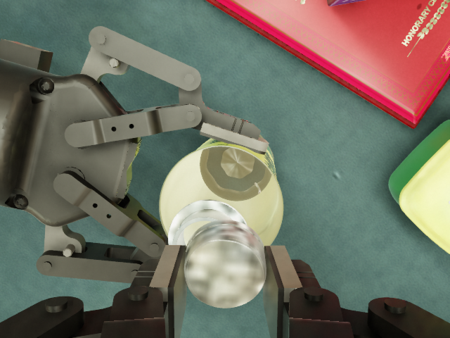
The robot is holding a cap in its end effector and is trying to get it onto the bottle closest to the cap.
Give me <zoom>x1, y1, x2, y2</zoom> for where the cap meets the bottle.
<zoom>140, 168, 310, 338</zoom>
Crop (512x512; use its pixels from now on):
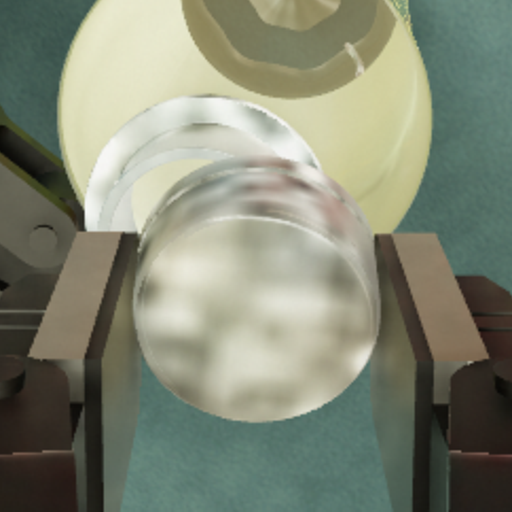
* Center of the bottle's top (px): [197, 246]
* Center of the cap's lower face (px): [256, 262]
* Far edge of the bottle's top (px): [172, 341]
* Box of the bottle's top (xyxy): [95, 146, 300, 344]
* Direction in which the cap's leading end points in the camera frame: [0.00, -0.34, 0.94]
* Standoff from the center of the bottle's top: 4.8 mm
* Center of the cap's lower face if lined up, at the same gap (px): [192, 261]
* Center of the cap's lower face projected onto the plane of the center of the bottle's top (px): [259, 248]
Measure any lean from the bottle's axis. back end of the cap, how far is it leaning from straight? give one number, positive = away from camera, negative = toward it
+9°
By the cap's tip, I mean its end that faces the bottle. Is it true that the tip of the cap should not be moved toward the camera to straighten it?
Yes
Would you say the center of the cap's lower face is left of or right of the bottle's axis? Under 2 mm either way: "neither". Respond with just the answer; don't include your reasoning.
Right
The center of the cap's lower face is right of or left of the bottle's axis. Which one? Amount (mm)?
Right, 7.3 mm
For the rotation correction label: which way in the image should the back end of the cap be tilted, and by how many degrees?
Left, 6°
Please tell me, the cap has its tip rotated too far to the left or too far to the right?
Too far to the left.
